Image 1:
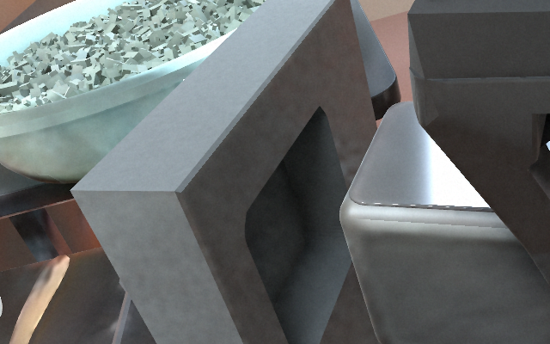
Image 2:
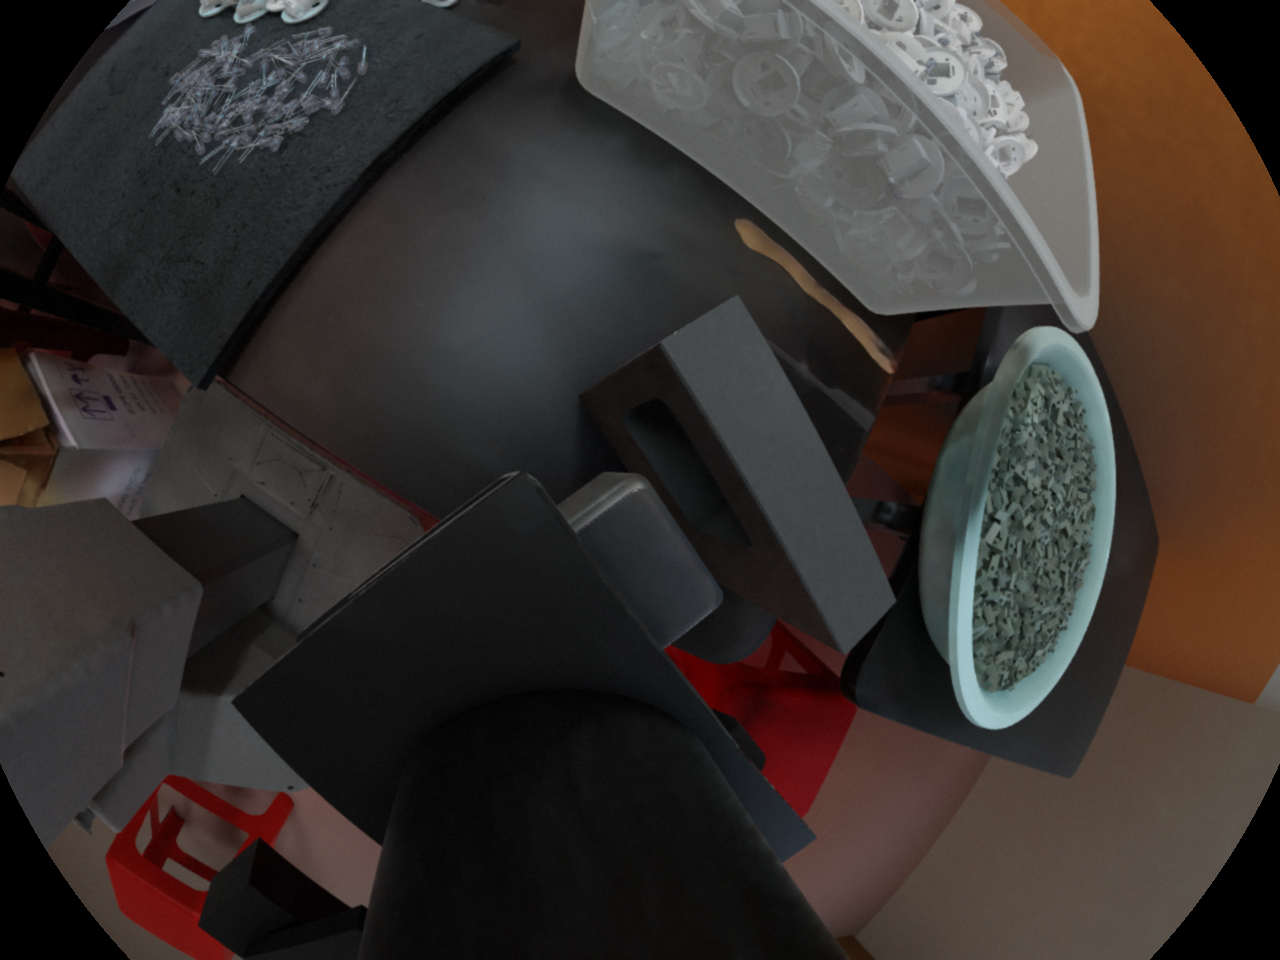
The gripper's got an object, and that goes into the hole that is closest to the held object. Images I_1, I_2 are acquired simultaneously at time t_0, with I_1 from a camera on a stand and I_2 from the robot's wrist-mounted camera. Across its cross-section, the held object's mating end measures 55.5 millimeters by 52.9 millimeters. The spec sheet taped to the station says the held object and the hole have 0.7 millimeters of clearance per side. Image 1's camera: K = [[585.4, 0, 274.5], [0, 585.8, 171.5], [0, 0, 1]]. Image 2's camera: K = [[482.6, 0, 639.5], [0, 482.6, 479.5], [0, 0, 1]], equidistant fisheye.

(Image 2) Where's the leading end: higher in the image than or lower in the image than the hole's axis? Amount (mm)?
Lower, 11.6 mm

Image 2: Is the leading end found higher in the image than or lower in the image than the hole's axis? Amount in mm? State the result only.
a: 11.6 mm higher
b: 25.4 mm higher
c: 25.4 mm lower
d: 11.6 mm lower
d

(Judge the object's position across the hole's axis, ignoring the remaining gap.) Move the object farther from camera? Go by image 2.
No

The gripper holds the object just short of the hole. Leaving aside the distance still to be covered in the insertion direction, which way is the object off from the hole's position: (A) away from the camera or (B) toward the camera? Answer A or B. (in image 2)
A
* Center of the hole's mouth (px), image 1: x=313, y=233
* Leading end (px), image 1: x=380, y=220
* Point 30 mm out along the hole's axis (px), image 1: x=424, y=238
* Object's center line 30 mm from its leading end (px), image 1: x=492, y=223
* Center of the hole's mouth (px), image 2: x=680, y=474
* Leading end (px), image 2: x=664, y=529
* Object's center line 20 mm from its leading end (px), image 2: x=620, y=564
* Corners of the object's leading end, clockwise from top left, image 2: x=606, y=467, x=644, y=471, x=733, y=602, x=678, y=569
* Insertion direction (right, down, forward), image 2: [0.79, -0.59, 0.20]
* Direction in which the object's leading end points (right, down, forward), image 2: [0.78, -0.59, 0.21]
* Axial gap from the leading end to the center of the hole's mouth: 13.9 mm
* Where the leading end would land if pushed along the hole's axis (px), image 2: x=694, y=506
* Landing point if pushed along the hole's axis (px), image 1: x=334, y=219

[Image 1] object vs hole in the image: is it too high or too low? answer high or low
high

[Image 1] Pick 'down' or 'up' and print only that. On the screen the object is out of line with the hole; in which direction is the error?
up
